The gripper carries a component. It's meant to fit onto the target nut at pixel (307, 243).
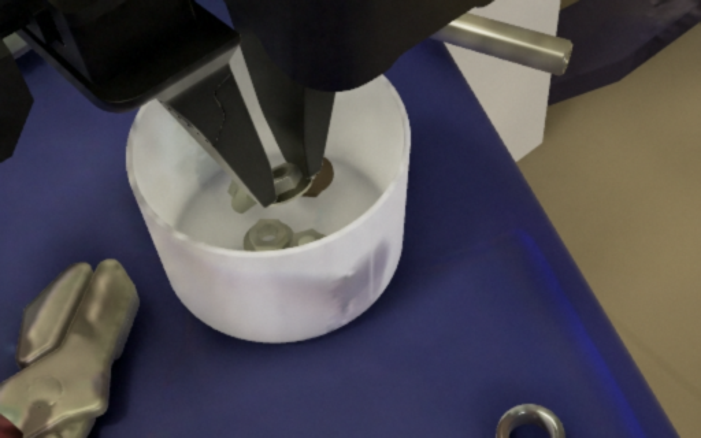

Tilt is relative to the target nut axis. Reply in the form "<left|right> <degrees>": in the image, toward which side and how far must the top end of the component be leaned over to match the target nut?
right 15.9
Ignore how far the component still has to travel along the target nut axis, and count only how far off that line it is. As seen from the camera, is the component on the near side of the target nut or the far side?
far
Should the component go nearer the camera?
Yes
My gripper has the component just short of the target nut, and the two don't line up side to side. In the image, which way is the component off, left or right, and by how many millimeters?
Left, 3 mm
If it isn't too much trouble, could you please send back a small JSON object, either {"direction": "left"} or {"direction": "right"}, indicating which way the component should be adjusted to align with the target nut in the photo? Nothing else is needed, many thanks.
{"direction": "right"}
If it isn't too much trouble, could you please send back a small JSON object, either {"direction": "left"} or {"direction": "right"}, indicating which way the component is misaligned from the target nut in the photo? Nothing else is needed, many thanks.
{"direction": "left"}
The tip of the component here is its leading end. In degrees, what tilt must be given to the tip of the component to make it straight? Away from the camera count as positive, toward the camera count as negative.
+27.5°
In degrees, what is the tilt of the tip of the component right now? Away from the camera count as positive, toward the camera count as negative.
-27.5°
